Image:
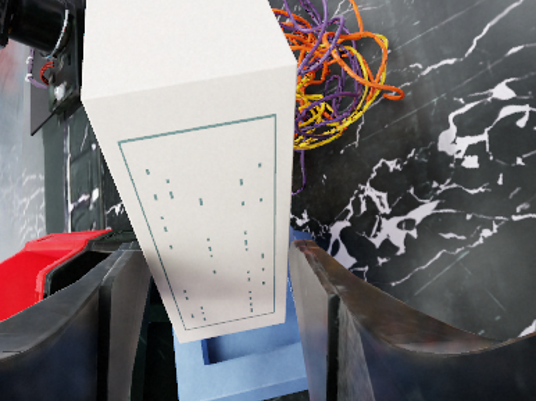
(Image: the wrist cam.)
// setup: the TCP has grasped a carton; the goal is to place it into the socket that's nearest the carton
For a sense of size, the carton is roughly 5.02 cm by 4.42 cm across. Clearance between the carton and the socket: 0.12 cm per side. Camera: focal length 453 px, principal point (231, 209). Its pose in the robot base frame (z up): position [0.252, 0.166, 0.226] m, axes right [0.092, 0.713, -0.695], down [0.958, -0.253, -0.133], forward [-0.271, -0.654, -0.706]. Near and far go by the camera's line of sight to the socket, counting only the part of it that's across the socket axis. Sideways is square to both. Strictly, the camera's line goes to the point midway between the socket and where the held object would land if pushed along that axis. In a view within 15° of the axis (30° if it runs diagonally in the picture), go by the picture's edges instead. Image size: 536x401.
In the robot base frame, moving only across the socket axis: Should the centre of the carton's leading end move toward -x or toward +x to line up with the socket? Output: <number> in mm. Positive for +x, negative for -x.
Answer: -0.4
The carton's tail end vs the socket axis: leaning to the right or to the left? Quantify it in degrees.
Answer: 8° right
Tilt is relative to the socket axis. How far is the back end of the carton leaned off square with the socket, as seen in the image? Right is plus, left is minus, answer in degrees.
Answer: 8°
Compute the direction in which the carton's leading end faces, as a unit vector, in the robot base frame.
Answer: [0.40, -0.62, -0.68]
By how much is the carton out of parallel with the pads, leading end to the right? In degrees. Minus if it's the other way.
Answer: 1
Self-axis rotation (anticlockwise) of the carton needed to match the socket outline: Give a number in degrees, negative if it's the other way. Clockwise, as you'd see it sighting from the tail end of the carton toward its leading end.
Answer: -1
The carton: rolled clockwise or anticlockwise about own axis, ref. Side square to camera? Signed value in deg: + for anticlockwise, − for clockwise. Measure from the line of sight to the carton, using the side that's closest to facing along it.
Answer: 1
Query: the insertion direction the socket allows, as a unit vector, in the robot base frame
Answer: [0.38, -0.50, -0.78]
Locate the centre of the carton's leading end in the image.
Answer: (222, 280)
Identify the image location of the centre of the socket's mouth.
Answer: (243, 301)
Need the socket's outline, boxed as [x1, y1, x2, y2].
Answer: [191, 244, 305, 366]
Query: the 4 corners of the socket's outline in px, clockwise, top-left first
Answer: (191, 267), (278, 244), (305, 341), (203, 366)
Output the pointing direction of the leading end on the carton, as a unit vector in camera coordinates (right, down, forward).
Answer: [0.07, 0.63, 0.78]
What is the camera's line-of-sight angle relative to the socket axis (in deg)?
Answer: 28
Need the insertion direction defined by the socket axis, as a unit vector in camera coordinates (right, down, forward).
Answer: [0.22, 0.60, 0.77]
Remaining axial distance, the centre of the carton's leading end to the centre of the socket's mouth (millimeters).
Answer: 22.5 mm
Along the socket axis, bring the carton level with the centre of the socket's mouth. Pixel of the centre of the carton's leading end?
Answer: (233, 303)
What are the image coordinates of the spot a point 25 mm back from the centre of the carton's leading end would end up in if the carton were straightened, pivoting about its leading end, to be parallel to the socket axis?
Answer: (208, 251)
